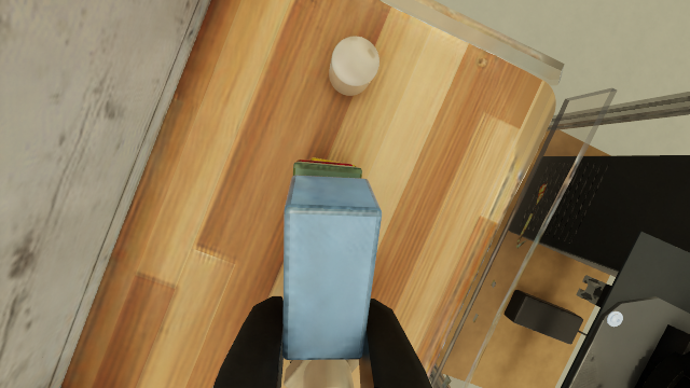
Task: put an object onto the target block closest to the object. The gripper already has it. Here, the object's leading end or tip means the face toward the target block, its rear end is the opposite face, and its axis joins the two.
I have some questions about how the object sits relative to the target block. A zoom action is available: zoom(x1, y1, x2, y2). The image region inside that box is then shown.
zoom(100, 88, 400, 388)
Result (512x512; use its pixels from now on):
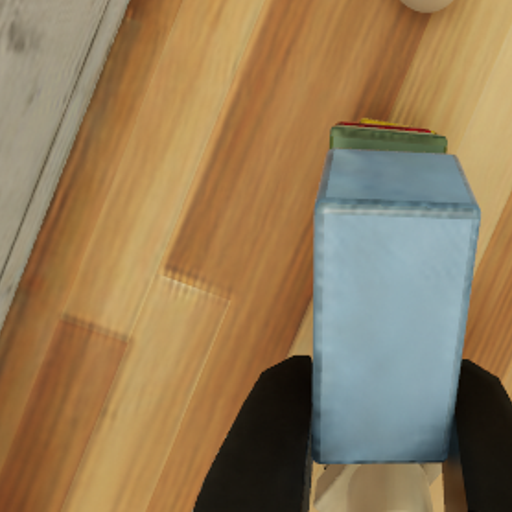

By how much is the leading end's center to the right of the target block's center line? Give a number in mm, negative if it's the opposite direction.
0.7

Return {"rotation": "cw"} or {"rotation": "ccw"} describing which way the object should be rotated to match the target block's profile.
{"rotation": "cw"}

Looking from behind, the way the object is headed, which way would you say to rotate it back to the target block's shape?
Clockwise.

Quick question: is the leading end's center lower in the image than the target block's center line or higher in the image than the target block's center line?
Lower

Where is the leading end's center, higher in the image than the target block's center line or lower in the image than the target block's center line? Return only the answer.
Lower

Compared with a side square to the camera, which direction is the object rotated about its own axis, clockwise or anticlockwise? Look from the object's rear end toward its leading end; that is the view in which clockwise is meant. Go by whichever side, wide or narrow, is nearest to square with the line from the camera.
Clockwise

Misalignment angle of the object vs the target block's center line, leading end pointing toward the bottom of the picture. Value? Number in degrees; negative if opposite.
-16

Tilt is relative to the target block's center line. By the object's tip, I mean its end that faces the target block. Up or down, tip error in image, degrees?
Up 16°

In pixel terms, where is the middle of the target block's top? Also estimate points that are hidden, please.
(380, 250)

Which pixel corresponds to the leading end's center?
(385, 269)

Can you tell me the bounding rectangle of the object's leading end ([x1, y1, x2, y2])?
[322, 145, 459, 370]

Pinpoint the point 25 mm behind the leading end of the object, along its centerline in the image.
(388, 337)

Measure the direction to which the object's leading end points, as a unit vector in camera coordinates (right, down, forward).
[-0.08, -0.39, 0.92]

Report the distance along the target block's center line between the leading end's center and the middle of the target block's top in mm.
Hard to tell when looking along the axis: roughly 2 to 17 mm. A look from the side would settle it.

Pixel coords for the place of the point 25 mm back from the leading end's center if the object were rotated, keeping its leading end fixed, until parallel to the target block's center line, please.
(391, 304)

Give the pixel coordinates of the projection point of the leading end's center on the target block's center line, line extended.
(382, 261)

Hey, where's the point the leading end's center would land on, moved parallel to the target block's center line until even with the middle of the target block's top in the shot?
(383, 257)
